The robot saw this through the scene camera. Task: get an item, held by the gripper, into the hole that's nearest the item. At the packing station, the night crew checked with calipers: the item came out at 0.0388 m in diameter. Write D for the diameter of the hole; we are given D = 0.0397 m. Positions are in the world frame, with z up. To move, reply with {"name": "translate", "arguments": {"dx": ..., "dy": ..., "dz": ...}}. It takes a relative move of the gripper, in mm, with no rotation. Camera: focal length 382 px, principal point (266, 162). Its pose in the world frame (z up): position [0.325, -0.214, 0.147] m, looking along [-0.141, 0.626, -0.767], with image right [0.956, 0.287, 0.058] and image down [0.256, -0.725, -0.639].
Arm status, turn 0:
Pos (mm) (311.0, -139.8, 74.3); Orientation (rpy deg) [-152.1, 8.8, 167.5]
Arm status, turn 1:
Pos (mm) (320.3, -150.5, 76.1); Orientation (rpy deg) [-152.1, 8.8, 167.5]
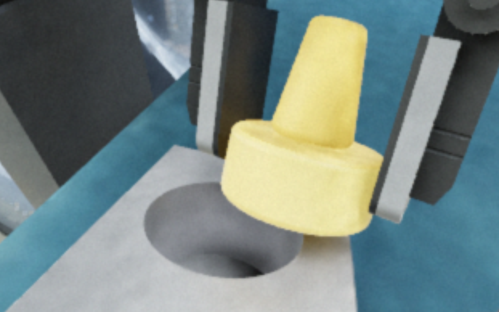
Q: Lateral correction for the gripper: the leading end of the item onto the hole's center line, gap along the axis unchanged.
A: {"name": "translate", "arguments": {"dx": -15.0, "dy": -7.3, "dz": 3.5}}
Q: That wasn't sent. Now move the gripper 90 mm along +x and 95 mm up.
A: {"name": "translate", "arguments": {"dx": 90.0, "dy": 0.0, "dz": 95.0}}
